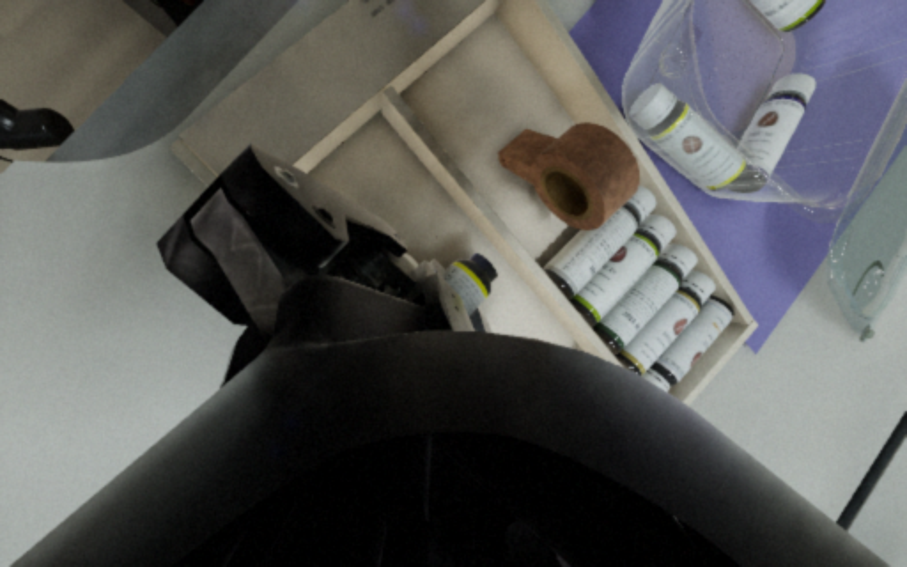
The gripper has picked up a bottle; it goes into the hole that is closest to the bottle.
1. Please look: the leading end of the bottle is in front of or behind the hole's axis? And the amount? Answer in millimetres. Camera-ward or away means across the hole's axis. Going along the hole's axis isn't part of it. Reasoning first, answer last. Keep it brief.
Leading end at (485, 265), hole at (565, 194)
Gap along the axis ≈ 51.1 mm
Pushed straight in, it lands at (557, 200)
Its miss has a component of 9.9 px away from the viewer
Scale that way ≈ 1.07 px/mm
Offset = 9.9 / 1.07 = 9.3 mm
=> behind, 9.3 mm
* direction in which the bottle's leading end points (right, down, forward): [0.71, -0.67, 0.22]
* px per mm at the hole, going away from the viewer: 1.1
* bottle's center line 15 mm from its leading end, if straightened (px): (463, 285)
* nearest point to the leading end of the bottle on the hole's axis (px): (489, 262)
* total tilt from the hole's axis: 6°
